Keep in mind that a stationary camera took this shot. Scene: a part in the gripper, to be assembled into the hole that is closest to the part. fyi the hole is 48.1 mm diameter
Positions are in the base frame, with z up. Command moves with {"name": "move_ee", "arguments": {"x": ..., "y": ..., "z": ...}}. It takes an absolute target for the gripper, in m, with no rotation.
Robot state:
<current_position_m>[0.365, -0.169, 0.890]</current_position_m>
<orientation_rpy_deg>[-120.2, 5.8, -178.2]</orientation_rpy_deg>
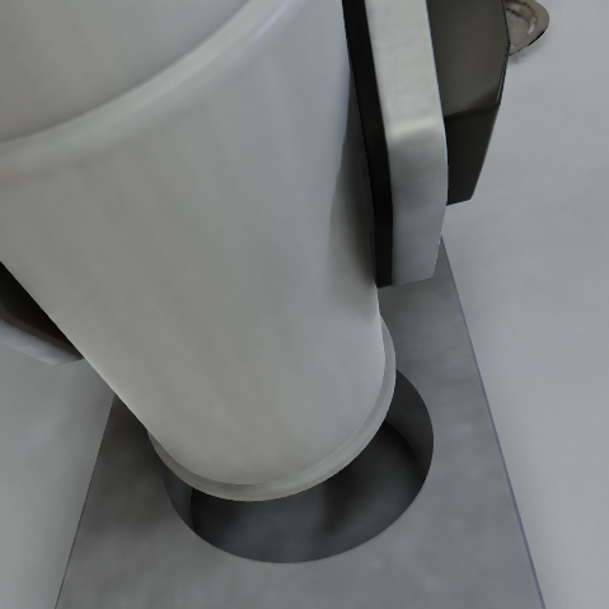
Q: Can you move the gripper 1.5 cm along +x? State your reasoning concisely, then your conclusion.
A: Now at [0.365, -0.169, 0.890]
Move by [0.015, 0.000, 0.000]
x: 0.365 + 0.015 = 0.380
y: -0.169 + 0.000 = -0.169
z: 0.890 + 0.000 = 0.890
So: {"name": "move_ee", "arguments": {"x": 0.380, "y": -0.169, "z": 0.890}}
